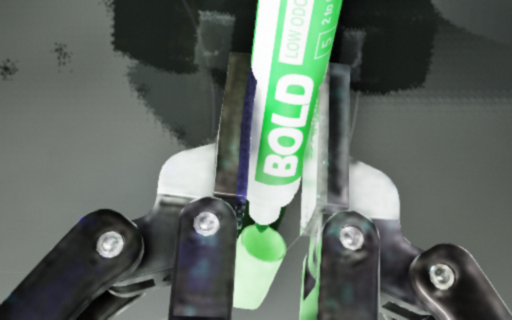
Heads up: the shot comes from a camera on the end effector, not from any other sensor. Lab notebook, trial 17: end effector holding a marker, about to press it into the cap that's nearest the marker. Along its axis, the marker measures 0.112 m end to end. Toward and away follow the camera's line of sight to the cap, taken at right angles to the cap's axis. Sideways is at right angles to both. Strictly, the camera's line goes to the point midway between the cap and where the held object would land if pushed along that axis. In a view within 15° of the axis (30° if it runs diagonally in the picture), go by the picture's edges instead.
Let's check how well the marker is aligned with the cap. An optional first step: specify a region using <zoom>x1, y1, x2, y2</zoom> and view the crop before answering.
<zoom>230, 130, 370, 270</zoom>
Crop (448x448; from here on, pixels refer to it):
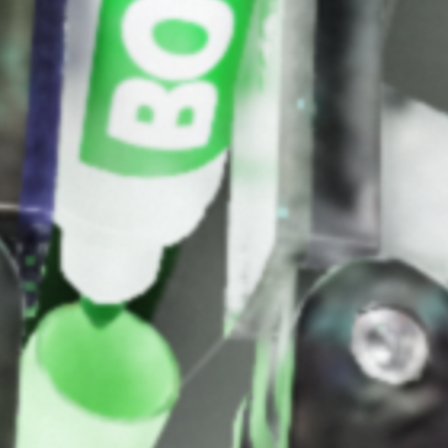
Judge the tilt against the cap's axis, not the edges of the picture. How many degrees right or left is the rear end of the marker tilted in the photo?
11° left.
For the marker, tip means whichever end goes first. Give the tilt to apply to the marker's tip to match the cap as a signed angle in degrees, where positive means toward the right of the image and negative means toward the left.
-11°
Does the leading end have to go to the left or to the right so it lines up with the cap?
Right
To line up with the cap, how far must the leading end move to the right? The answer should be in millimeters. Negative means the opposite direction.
2.4
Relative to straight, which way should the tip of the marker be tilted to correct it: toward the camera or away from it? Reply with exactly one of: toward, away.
toward
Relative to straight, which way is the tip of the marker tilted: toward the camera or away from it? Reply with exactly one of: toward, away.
away
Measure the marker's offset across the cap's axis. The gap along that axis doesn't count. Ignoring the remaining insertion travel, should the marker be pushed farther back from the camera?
No.
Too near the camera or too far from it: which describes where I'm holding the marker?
Too far from it.
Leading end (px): (99, 323)
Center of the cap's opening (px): (107, 361)
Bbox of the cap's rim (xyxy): [39, 307, 173, 418]
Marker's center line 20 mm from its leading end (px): (122, 182)
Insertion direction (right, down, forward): [-0.32, 0.71, 0.62]
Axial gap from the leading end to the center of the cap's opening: 3.1 mm
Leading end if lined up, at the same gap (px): (117, 341)
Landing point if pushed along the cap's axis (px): (88, 343)
